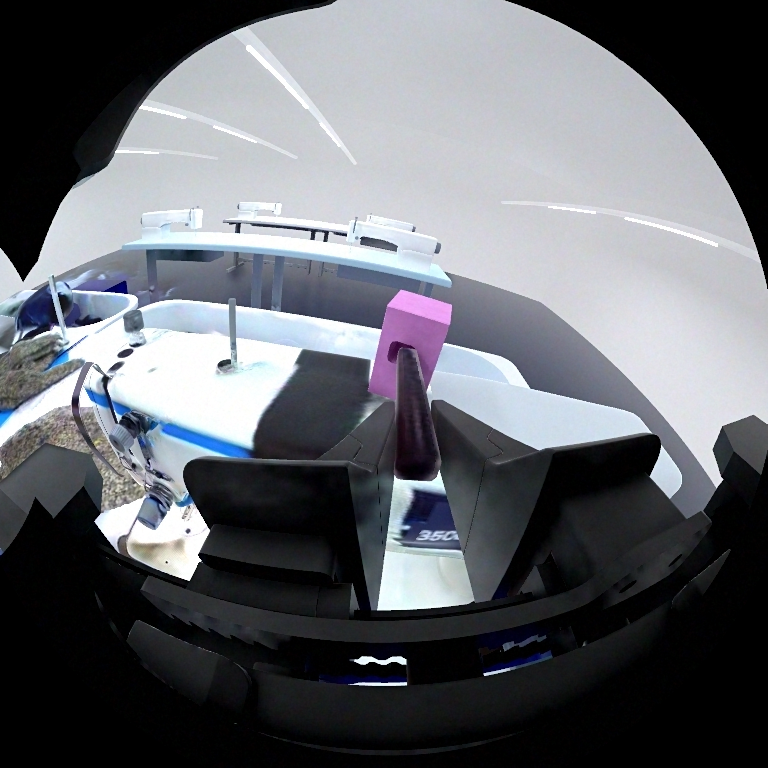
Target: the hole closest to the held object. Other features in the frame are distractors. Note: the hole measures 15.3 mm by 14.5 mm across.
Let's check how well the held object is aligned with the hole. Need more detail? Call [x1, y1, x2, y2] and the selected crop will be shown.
[360, 310, 460, 410]
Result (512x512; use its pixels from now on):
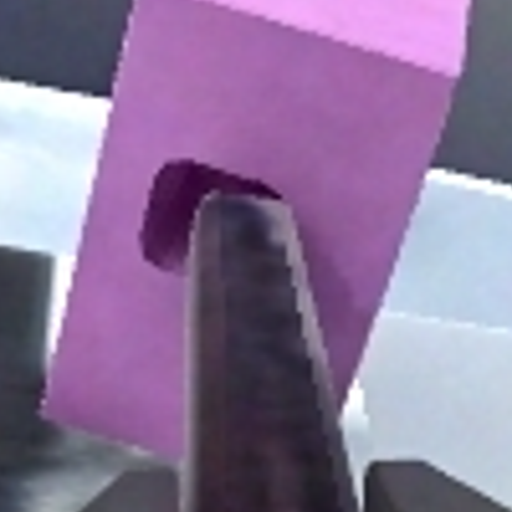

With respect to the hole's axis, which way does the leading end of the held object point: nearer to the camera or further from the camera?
Further

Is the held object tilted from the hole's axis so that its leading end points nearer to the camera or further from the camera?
Further

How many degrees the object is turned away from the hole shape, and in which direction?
7° counterclockwise

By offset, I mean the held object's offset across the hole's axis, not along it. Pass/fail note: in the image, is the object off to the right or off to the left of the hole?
Off to the right

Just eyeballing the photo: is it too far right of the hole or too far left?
It's too far right.

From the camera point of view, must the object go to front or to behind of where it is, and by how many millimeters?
To behind, 2.2 mm

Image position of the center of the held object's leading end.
(239, 233)

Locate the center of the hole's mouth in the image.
(211, 227)

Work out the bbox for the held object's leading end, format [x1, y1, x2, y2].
[187, 185, 292, 280]

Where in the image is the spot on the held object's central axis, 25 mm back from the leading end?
(250, 343)

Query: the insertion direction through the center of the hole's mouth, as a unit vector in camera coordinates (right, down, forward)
[0.24, -0.51, 0.83]

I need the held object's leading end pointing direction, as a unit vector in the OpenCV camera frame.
[0.03, -0.51, 0.86]

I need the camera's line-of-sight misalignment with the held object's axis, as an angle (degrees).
25

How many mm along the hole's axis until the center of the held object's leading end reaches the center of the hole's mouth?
2.9 mm

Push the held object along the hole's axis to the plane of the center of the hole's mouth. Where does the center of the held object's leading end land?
(244, 222)
